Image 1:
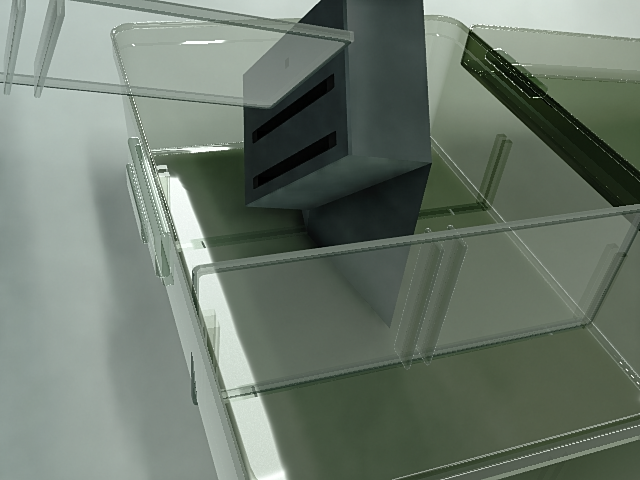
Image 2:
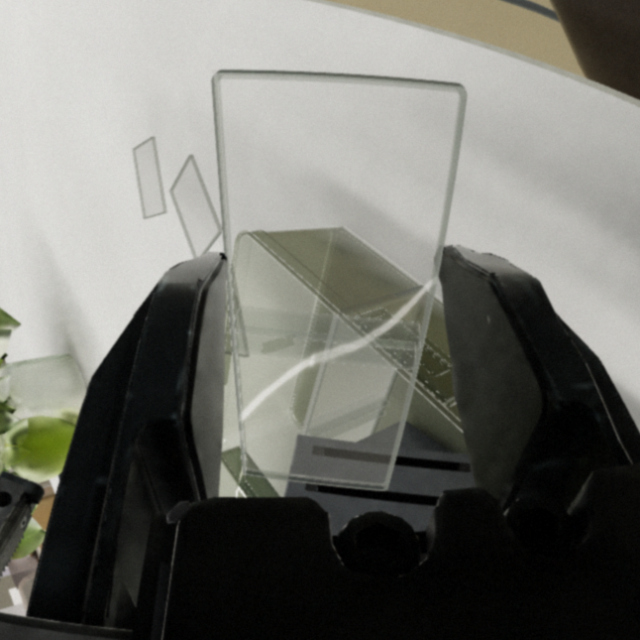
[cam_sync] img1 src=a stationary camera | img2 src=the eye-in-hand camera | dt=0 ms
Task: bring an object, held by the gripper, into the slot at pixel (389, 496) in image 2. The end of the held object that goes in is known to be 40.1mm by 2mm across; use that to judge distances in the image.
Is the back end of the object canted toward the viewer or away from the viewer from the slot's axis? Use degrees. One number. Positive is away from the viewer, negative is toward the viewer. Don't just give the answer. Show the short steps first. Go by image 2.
If it were straight, the object would be seen about 31° from end-on
It's seen about 32° from end-on
Its back end leans 32 - 31 = 1° away from the viewer, so its leading end points toward the viewer
So: 1
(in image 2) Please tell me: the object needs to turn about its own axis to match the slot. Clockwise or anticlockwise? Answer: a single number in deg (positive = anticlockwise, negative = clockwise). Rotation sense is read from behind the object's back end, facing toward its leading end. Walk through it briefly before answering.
Across its leading end, its midline runs from [243, 472] to [387, 488]
Matched to the slot, that would run from [243, 470] to [387, 490]
So it's rolled about 2° anticlockwise
So: -2
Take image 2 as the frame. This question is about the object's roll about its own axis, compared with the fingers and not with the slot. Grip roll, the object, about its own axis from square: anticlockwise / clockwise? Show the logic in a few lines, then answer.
Across its leading end, its midline runs from [243, 472] to [387, 488]
Square in the fingers, that would run from [241, 481] to [386, 479]
So it's rolled about 9° clockwise
So: clockwise
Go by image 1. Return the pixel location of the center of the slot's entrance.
[288, 112]
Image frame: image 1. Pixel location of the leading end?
[307, 75]
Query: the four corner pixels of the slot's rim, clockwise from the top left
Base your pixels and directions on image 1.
[256, 129], [326, 79], [327, 91], [257, 140]
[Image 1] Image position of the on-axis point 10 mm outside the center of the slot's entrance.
[249, 108]
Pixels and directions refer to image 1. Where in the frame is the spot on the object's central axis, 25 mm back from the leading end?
[192, 60]
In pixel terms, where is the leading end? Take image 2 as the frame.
[314, 481]
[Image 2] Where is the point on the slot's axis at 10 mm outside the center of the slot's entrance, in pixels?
[394, 478]
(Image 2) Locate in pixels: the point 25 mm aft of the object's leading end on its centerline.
[319, 426]
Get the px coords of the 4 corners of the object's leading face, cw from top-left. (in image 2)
[244, 469], [387, 485], [387, 492], [242, 475]
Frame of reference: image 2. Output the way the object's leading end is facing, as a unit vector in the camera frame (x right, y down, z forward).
[0.04, 0.79, 0.61]
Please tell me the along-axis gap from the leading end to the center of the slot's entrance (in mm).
5.0 mm
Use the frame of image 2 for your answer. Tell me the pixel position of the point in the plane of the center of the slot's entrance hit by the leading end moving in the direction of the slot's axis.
[314, 490]
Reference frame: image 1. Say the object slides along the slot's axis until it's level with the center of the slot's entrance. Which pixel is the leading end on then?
[328, 78]
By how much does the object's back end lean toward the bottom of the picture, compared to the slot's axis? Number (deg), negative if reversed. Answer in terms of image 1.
1
